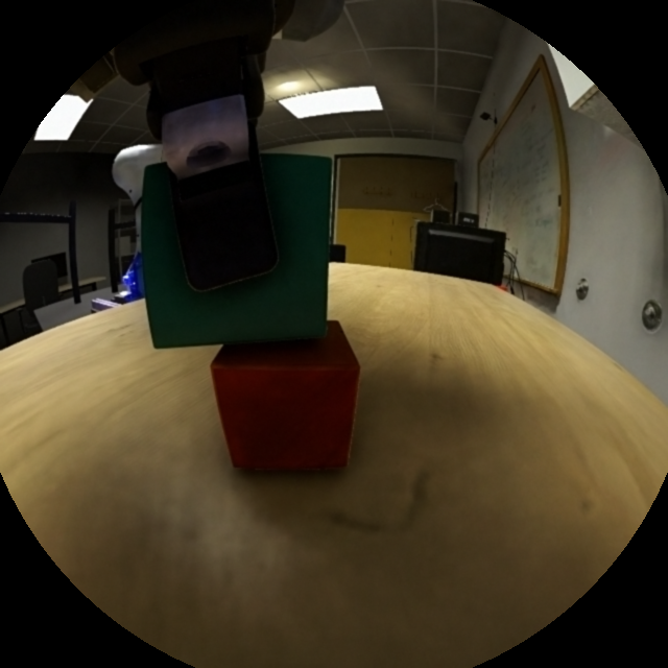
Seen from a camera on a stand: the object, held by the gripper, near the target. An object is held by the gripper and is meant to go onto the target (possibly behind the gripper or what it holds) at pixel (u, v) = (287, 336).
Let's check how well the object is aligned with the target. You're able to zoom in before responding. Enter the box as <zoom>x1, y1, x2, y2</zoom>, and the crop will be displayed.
<zoom>90, 140, 430, 480</zoom>
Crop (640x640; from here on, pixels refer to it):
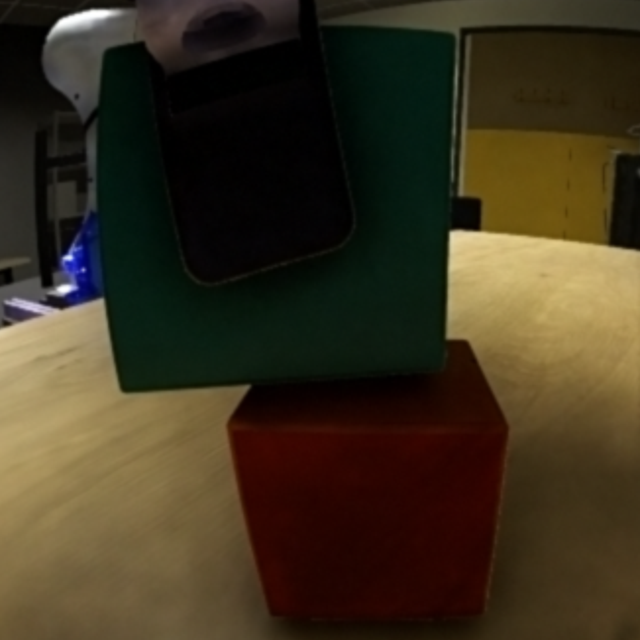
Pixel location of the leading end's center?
(287, 337)
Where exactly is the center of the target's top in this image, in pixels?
(370, 369)
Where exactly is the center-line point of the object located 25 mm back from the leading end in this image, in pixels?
(281, 205)
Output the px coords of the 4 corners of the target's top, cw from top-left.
(282, 335), (469, 336), (514, 423), (219, 422)
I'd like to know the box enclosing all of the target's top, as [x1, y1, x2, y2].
[219, 335, 514, 423]
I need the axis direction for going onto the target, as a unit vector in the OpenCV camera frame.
[-0.05, 0.94, 0.34]
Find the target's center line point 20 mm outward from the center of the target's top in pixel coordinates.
(371, 248)
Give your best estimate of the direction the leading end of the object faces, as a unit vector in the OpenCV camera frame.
[-0.03, 0.94, 0.33]
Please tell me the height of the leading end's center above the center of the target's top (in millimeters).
1.6
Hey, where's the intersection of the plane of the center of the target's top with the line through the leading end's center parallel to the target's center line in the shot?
(288, 345)
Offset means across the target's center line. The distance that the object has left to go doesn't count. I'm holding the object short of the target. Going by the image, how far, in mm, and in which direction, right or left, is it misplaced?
14.7 mm, left
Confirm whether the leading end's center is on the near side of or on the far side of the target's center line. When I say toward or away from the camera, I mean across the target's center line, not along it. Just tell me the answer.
Far side
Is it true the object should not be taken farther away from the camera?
Yes
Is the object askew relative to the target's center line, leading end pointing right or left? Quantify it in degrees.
1° right
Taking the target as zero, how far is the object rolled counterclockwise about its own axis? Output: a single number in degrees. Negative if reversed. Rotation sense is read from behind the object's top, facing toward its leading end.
9
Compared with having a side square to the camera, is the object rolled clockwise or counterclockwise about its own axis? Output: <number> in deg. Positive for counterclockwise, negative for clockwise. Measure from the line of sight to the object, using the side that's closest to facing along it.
-5
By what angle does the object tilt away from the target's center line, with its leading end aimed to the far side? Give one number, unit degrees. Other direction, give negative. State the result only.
-1
